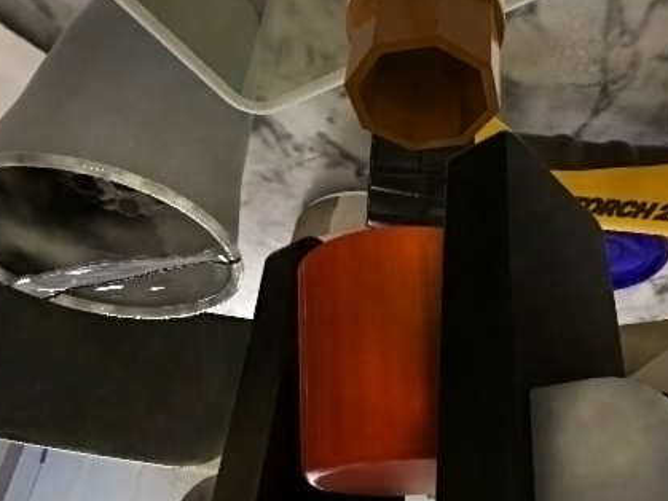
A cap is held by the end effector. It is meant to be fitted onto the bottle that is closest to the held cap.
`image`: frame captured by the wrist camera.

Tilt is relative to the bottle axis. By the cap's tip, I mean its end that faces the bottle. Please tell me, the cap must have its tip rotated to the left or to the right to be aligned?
To the right.
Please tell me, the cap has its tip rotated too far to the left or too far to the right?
Too far to the left.
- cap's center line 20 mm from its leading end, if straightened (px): (392, 460)
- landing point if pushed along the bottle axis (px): (417, 131)
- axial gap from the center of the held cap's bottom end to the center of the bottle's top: 21.4 mm
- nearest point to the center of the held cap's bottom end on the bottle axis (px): (412, 246)
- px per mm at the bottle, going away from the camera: 6.2
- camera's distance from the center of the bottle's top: 8.1 cm
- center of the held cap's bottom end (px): (406, 275)
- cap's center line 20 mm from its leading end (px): (408, 465)
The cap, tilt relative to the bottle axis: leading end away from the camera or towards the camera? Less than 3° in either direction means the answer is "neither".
towards
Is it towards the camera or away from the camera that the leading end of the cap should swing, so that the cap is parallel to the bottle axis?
away
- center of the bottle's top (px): (423, 97)
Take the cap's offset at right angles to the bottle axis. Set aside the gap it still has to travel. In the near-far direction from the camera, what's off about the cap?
It's too far from the camera.
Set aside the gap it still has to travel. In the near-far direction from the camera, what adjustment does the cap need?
Move it nearer the camera.
